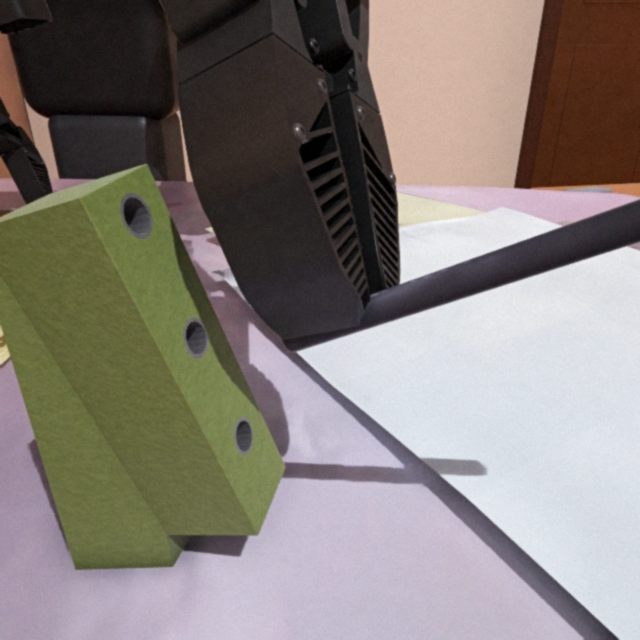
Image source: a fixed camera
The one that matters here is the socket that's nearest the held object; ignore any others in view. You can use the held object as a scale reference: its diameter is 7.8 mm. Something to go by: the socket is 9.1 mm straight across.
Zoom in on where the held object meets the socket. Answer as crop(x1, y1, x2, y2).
crop(170, 260, 340, 430)
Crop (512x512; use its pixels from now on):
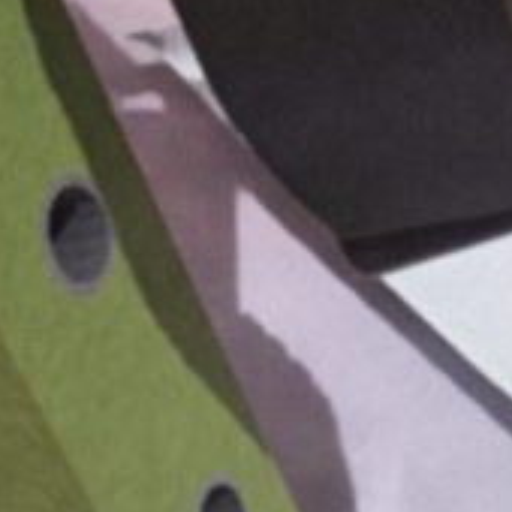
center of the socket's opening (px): (79, 234)
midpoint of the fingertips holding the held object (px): (497, 197)
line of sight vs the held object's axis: 57°
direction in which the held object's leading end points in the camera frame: [-0.83, 0.29, 0.48]
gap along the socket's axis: 24.0 mm
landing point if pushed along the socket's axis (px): (131, 270)
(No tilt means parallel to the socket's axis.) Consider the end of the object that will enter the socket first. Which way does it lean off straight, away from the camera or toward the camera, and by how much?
Away from the camera, 8°
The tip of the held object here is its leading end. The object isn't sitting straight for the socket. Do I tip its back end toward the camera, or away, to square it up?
Away
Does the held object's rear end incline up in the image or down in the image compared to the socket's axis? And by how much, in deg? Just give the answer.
up, 9°
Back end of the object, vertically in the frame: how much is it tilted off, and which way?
9°, up
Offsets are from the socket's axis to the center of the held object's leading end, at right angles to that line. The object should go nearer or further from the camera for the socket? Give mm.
Nearer, 7.5 mm.
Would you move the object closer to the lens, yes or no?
Yes
